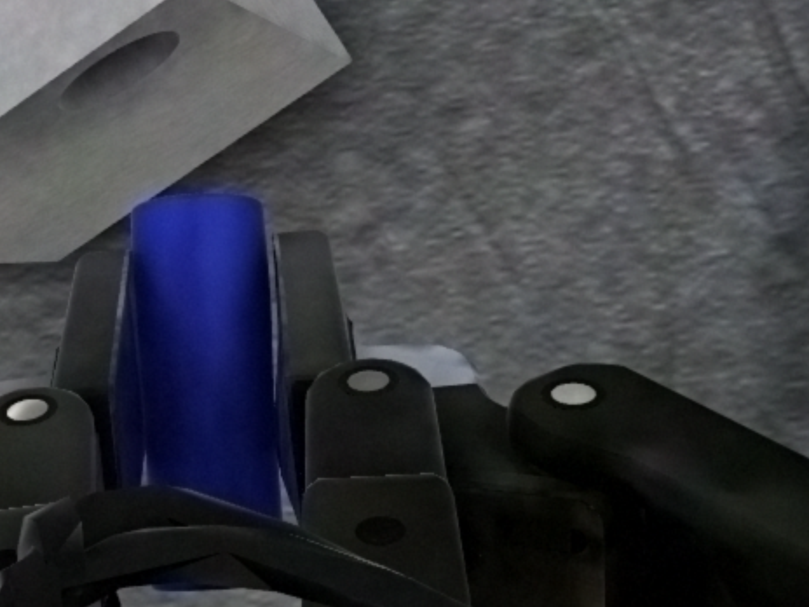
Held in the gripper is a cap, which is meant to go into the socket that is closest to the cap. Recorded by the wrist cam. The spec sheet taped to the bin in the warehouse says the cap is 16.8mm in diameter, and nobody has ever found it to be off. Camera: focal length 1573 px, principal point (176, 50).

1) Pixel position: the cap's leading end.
(196, 204)
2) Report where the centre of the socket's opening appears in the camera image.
(119, 71)
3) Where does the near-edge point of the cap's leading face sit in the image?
(189, 192)
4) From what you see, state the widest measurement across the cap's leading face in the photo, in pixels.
133
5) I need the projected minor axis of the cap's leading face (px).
24
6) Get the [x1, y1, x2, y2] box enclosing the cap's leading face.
[130, 191, 263, 216]
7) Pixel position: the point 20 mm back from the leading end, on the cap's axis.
(206, 366)
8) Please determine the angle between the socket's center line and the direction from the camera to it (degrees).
73.9
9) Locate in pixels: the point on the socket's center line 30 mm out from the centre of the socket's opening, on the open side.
(240, 271)
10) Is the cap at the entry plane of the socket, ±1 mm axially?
No
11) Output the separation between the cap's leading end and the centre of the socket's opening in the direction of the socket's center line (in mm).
20
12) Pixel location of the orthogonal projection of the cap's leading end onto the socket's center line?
(199, 203)
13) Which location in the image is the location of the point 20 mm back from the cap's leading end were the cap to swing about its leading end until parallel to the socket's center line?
(280, 343)
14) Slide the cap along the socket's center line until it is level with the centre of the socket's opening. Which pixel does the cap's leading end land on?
(117, 72)
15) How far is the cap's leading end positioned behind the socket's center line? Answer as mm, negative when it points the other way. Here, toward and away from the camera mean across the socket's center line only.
0
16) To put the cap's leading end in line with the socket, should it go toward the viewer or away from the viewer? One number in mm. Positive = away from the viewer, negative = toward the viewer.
0
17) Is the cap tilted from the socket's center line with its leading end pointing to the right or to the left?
Right
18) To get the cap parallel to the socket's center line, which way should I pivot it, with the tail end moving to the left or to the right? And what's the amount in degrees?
27.2° right
